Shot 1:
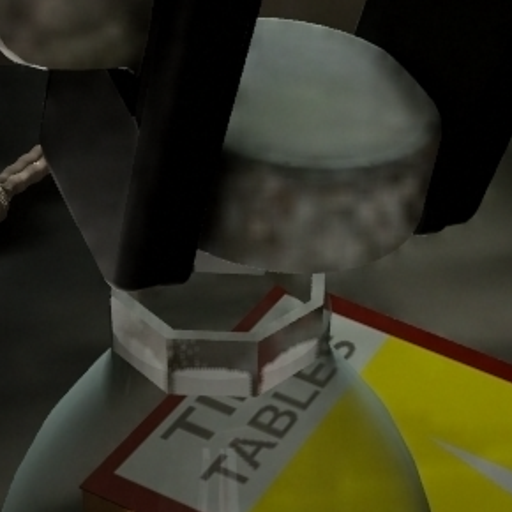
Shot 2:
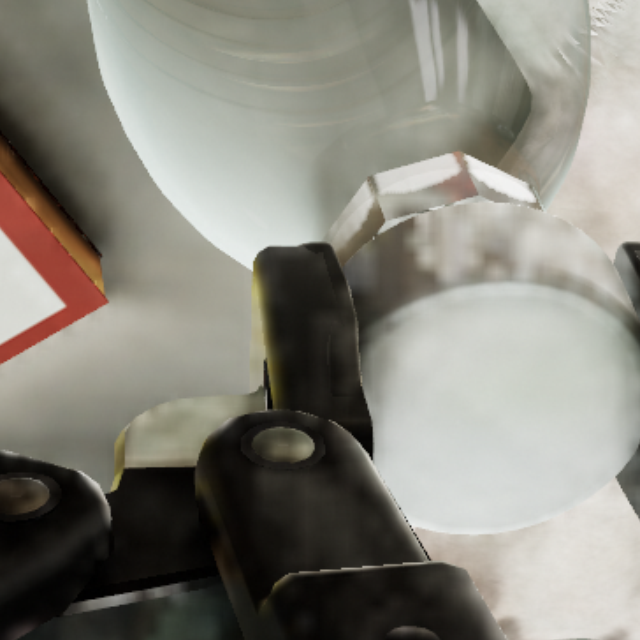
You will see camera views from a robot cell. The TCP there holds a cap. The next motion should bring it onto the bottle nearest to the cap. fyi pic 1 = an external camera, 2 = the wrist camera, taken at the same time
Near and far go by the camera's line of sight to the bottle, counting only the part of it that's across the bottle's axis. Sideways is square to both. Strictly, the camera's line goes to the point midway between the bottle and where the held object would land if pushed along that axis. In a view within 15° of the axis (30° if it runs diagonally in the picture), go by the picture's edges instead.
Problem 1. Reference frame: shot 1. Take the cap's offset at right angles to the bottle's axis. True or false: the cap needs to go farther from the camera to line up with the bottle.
True

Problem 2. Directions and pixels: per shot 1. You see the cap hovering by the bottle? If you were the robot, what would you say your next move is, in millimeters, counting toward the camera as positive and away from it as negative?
-5 mm

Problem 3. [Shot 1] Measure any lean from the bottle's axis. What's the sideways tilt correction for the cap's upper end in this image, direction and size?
Left, 6°

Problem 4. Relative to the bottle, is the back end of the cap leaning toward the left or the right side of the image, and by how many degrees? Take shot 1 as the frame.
Toward the right side, 6 degrees

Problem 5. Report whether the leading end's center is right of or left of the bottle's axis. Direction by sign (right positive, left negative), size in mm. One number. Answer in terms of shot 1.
6

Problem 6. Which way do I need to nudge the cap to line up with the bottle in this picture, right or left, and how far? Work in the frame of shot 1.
Left, 6 mm
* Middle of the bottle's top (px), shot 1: [223, 271]
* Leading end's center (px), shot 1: [281, 183]
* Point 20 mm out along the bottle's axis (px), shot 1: [225, 122]
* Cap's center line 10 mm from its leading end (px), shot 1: [295, 102]
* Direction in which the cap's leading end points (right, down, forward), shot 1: [-0.26, 0.78, 0.57]
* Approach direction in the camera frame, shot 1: [-0.16, 0.80, 0.58]
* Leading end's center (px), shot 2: [468, 337]
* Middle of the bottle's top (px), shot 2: [449, 296]
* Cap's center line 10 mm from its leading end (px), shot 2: [487, 402]
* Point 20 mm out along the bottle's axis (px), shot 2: [499, 423]
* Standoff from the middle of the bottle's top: 16 mm
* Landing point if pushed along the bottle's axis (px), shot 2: [429, 238]
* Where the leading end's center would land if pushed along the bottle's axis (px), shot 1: [276, 303]

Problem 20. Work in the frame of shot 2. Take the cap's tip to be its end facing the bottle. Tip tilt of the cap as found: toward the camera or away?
As found, the tip is tilted 5° away from the camera.

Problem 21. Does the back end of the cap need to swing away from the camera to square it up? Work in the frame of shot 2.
Yes
